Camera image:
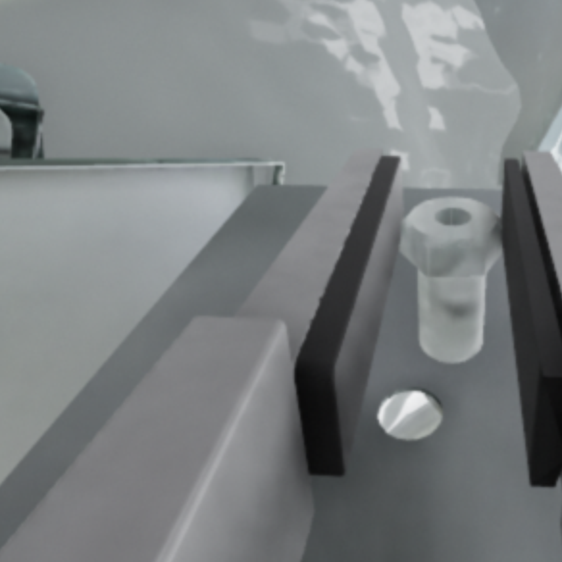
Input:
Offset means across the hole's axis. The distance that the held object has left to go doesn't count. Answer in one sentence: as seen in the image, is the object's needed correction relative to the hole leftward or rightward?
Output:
Its needed correction is leftward.

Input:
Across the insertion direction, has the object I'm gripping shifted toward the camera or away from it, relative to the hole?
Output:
It has shifted away from the camera.

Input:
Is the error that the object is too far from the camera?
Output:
Yes
